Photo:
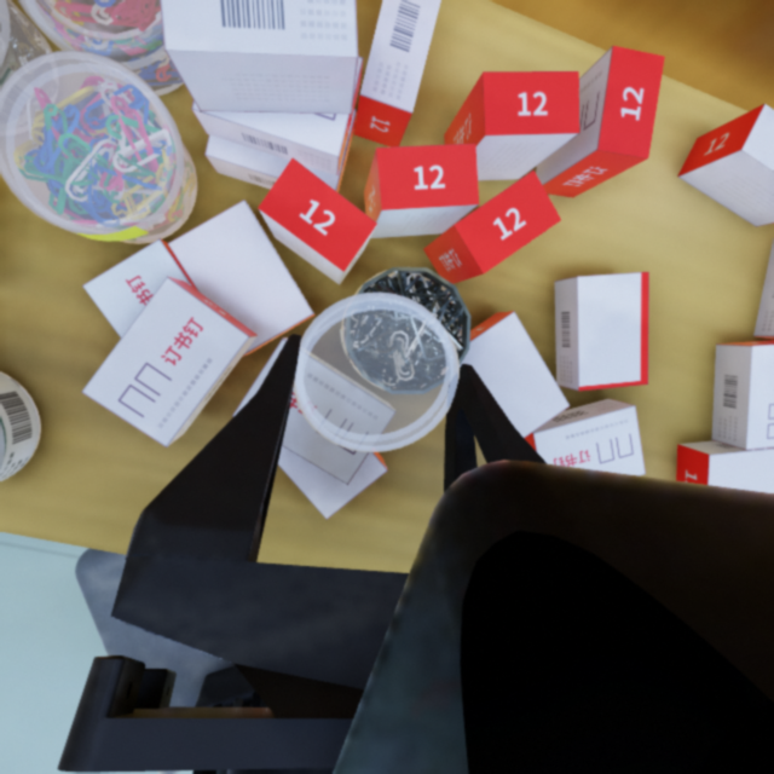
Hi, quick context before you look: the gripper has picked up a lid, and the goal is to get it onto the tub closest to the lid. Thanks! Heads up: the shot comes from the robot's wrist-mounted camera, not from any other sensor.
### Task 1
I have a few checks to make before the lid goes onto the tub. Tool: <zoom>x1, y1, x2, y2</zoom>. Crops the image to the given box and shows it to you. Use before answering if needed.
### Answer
<zoom>210, 210, 520, 520</zoom>
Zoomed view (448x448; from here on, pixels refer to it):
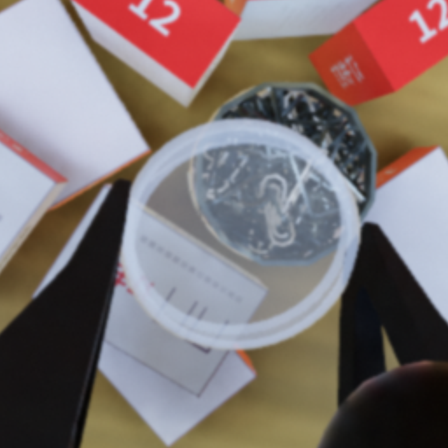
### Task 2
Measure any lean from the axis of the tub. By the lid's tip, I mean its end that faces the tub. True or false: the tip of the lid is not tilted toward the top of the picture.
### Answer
False
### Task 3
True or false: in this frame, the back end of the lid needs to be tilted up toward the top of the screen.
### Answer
True
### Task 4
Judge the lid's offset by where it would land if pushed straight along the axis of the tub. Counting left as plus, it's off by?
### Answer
14.7 mm
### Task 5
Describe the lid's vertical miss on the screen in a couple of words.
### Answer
Too far down
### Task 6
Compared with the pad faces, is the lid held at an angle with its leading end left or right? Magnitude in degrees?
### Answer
0.0°
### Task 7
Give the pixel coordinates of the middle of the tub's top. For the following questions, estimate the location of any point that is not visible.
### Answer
[288, 175]
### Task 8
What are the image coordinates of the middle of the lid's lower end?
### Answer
[239, 234]
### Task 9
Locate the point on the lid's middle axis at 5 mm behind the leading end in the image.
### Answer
[241, 242]
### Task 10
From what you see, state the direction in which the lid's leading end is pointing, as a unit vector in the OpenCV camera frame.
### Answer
[-0.13, -0.40, 0.91]
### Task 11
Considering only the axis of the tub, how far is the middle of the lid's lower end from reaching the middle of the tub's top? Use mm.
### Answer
Hard to tell when looking along the axis: about 5 to 23 mm. A look from the side would settle it.
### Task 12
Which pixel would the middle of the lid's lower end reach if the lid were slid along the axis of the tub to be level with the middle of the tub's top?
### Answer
[232, 228]
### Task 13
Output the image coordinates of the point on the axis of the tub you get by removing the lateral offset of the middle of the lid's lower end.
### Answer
[299, 176]
